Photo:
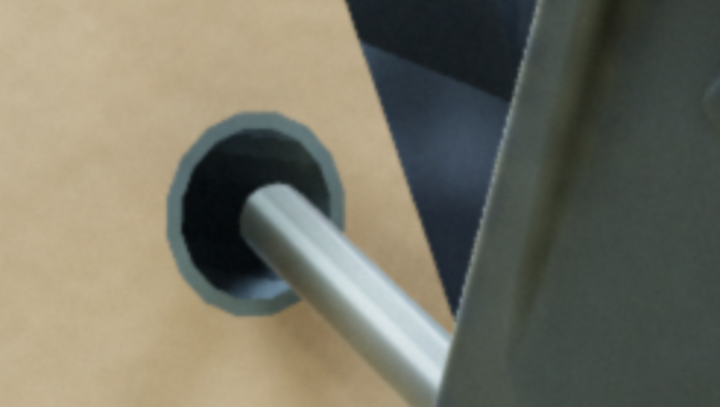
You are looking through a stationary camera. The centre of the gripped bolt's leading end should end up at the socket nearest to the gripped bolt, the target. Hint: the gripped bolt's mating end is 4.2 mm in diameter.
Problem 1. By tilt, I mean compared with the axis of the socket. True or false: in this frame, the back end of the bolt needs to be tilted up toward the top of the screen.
True
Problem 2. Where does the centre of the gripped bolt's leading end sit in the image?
x=265, y=210
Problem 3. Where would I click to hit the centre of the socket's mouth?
x=256, y=213
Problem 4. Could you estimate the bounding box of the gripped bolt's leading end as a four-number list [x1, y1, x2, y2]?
[232, 177, 298, 243]
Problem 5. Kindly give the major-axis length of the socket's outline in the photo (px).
174 px
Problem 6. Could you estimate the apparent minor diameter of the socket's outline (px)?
148 px
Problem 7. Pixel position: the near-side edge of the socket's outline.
x=181, y=202
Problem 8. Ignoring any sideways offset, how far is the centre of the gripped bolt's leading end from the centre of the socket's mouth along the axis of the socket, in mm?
1.1 mm
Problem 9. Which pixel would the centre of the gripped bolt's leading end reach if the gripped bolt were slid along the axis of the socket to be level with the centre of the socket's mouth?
x=256, y=209
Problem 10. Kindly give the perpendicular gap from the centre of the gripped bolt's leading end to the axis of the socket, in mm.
0.3 mm
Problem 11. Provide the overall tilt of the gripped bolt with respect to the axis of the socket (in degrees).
19 deg
